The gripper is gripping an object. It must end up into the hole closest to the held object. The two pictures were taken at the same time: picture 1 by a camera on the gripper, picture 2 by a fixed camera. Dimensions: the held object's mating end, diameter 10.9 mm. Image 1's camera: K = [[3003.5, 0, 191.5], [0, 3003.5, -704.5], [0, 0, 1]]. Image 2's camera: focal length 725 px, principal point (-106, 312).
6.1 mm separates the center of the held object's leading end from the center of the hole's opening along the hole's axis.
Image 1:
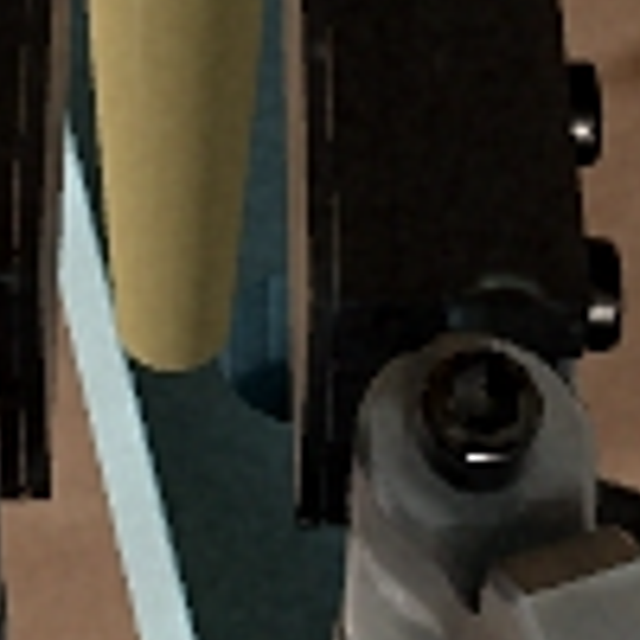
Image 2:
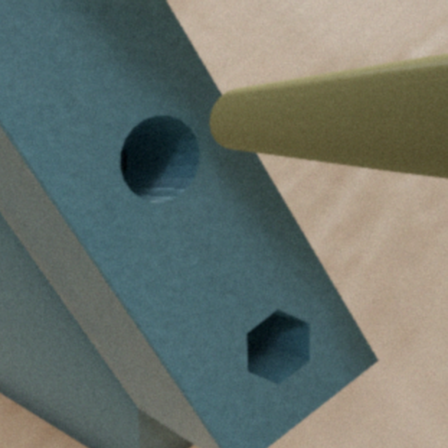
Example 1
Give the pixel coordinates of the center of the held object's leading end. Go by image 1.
(173, 321)
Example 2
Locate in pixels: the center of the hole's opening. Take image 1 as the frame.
(302, 345)
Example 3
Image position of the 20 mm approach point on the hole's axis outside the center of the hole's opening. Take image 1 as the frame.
(307, 190)
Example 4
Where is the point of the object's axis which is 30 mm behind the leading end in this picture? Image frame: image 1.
(176, 48)
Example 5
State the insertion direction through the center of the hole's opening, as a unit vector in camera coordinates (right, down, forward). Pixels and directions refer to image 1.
[0.01, 0.78, 0.63]
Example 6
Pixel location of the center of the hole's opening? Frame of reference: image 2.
(160, 159)
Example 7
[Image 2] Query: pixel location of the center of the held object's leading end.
(236, 118)
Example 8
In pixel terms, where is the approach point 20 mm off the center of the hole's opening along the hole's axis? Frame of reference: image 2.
(239, 154)
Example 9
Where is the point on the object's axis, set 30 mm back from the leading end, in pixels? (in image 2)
(409, 116)
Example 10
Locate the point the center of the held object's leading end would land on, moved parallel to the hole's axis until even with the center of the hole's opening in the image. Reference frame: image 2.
(212, 122)
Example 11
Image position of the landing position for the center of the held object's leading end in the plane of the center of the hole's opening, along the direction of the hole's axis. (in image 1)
(174, 366)
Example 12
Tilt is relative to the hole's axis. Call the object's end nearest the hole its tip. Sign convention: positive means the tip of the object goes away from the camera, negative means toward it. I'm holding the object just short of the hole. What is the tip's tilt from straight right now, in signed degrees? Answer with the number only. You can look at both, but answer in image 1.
-4
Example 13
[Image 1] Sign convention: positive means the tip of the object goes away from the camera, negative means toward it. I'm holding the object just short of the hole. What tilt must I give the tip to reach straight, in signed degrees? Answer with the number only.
4
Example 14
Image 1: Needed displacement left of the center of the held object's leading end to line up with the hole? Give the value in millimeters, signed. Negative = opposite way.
-9.7
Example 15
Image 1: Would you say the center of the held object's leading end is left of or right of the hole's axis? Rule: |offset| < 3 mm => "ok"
Left
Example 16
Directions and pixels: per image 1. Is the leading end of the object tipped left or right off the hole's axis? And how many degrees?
Left, 1°
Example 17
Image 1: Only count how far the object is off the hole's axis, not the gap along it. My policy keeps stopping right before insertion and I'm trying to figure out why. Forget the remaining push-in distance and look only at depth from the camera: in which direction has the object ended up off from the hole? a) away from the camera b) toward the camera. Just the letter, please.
b
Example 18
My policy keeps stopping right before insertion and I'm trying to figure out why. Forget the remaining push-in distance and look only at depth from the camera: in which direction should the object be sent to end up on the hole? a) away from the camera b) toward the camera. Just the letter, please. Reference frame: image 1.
a
